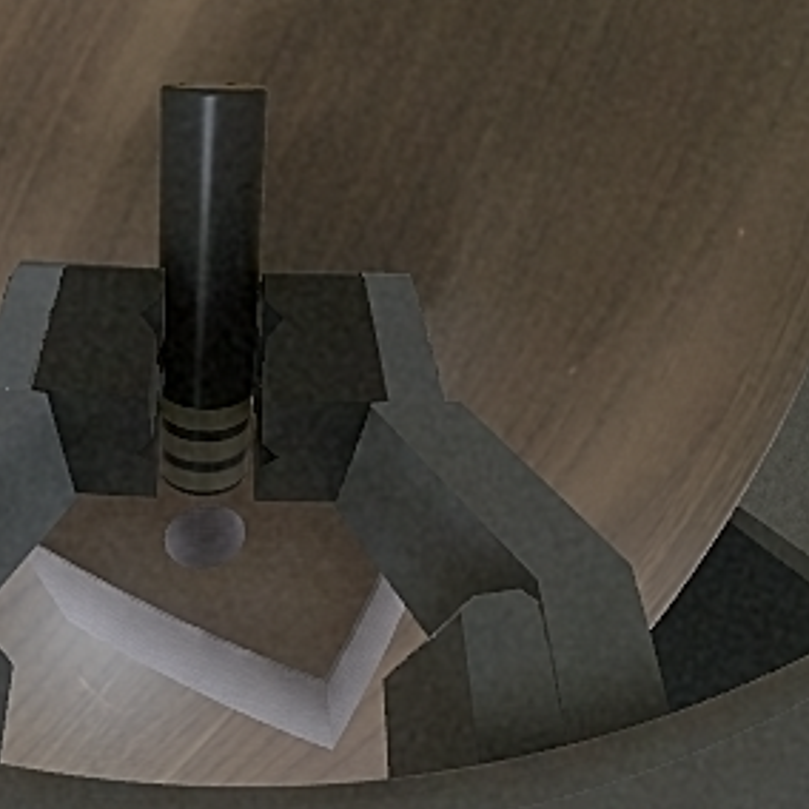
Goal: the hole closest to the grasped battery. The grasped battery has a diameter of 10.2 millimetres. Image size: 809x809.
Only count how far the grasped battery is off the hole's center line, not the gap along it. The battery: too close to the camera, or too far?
Too close
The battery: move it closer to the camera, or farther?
Farther
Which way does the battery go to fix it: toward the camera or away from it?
Away from the camera, 2.9 mm.
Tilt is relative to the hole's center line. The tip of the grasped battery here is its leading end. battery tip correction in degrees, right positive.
13
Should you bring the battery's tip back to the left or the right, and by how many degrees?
The right, 13°
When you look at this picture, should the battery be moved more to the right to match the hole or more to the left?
left
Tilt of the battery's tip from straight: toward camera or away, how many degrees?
Toward, 9°
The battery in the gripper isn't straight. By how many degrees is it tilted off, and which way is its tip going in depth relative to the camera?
9°, tip toward the camera
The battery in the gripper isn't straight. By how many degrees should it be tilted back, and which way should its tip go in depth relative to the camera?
9°, tip away from the camera
